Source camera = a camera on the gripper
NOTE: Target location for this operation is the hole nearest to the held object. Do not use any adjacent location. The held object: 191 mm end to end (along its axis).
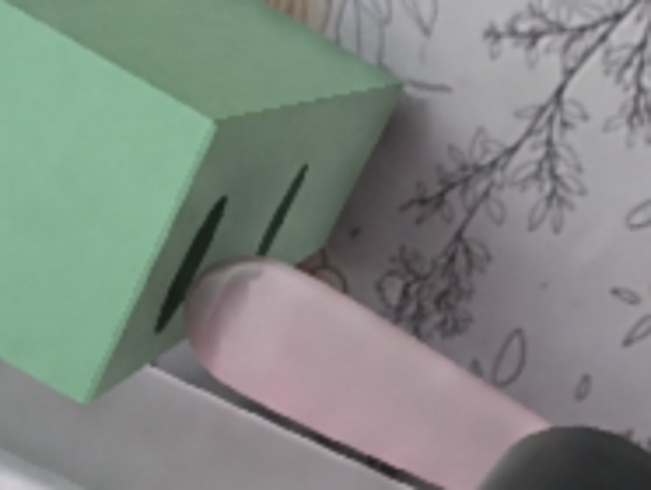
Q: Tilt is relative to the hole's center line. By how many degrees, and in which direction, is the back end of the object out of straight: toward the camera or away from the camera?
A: 3°, away from the camera
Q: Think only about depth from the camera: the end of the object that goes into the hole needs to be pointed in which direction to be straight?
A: Away from the camera
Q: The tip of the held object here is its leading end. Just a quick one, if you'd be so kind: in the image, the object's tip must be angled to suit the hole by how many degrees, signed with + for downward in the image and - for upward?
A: -2°
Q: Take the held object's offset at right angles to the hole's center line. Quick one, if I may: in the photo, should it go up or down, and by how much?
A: Up, 2.3 mm
